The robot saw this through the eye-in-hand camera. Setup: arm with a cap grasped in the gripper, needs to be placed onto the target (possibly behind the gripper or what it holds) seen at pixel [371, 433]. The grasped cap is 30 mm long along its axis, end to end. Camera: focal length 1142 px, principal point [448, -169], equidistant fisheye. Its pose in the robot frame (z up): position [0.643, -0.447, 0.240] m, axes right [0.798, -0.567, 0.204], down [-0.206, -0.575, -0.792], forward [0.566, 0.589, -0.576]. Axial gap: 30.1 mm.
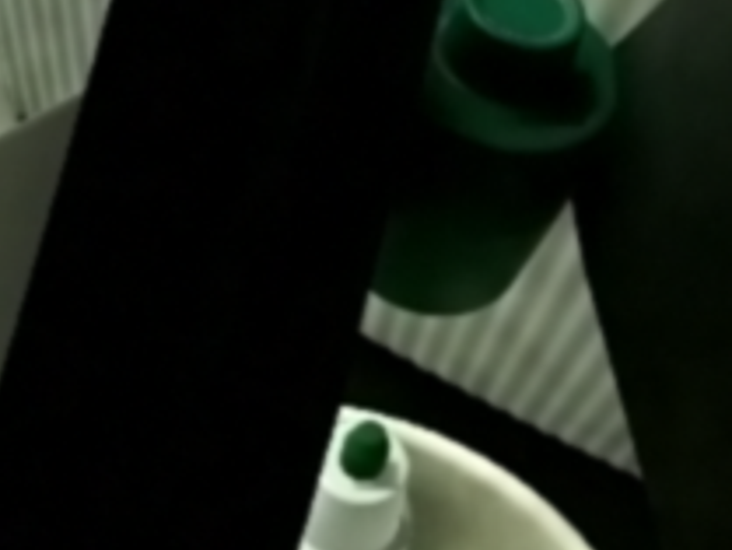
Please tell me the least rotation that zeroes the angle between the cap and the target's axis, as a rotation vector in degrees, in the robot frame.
[2, -3, 0]

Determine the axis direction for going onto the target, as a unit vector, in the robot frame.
[0.00, 0.00, -1.00]

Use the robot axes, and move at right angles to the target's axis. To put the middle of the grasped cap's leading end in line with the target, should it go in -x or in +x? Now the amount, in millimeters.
3.9 mm -x

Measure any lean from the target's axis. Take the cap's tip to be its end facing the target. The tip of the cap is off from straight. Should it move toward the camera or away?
away

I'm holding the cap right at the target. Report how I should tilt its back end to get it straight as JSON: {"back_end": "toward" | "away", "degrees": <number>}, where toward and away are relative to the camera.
{"back_end": "toward", "degrees": 4}

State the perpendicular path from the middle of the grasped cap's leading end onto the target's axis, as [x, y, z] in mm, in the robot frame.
[-3.9, -4.9, 0.0]

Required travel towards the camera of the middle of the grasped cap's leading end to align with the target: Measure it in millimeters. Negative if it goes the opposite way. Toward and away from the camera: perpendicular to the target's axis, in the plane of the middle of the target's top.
6.0

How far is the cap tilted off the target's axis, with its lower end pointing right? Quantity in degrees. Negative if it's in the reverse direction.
-1

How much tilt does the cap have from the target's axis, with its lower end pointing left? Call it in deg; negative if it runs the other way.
1
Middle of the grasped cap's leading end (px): [429, 240]
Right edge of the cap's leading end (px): [519, 273]
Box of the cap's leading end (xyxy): [335, 167, 521, 320]
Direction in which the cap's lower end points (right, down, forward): [-0.23, 0.82, 0.53]
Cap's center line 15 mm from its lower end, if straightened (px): [465, 140]
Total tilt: 4 degrees
